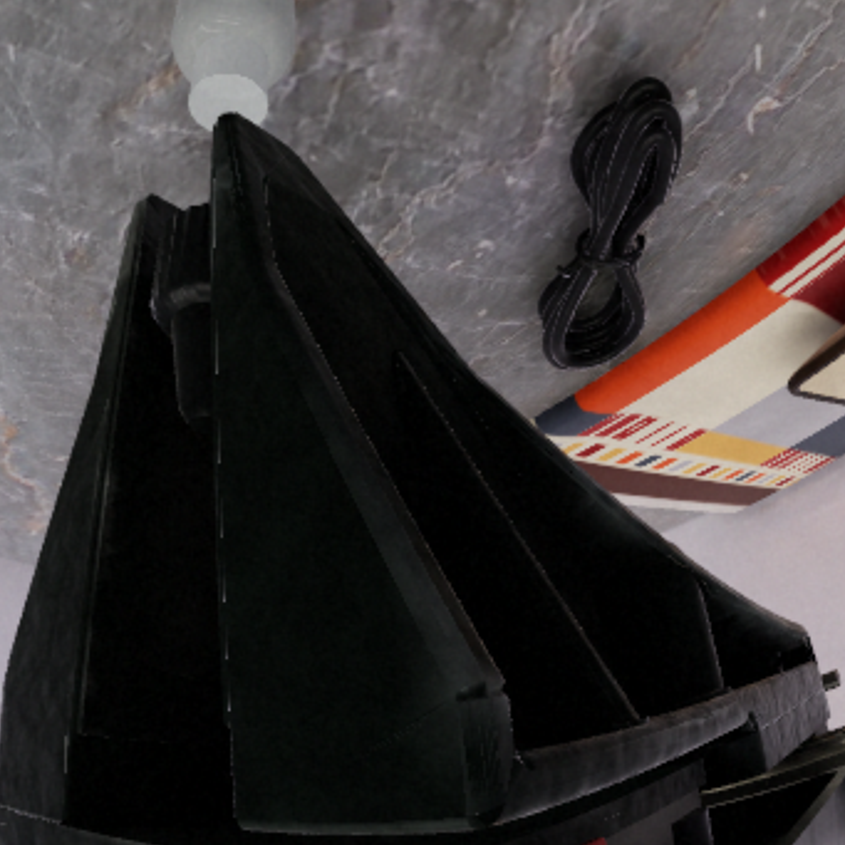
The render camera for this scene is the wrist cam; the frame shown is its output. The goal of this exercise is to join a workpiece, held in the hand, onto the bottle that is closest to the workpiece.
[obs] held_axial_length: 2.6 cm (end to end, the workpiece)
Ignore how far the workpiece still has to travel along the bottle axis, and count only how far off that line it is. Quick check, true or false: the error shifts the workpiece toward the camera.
False
